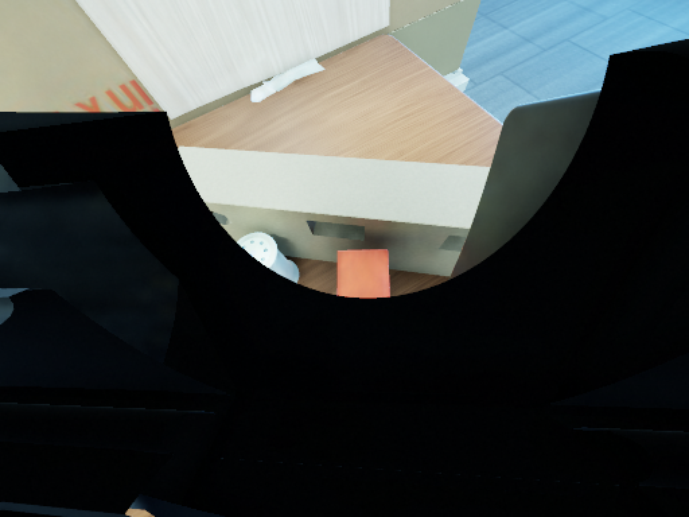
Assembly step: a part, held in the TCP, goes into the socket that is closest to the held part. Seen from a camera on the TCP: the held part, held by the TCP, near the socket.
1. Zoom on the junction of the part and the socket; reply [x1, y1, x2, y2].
[260, 150, 450, 340]
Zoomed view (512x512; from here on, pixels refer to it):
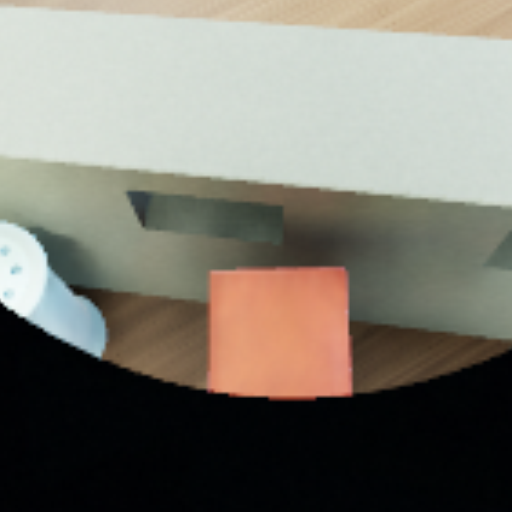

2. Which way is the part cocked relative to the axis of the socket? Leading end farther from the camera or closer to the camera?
Closer

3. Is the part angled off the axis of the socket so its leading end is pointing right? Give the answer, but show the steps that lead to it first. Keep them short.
Leading end at (277, 274)
20 mm back along its center line: (279, 367)
If it were straight, that would be at (264, 363)
The difference has a component of 16.3 px right
At about 4.82 px/mm, that's 16.3 / 4.82 = 3.4 mm
Its back end leans asin(3.4 / 20) = 10° that way, so its leading end points left
So: No

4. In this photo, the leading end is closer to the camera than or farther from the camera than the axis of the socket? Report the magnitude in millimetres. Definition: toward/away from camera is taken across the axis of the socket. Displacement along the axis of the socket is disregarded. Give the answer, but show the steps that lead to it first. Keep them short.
Leading end at (277, 274), socket at (207, 218)
Gap along the axis ≈ 8.7 mm
Pushed straight in, it lands at (282, 239)
Its miss has a component of 8.3 px farther from the camera
Scale that way ≈ 2.04 px/mm
Offset = 8.3 / 2.04 = 4.1 mm
So: 4.1 mm farther

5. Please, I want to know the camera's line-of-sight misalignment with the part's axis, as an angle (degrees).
79

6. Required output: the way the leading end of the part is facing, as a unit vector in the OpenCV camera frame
[-0.01, -0.99, 0.17]
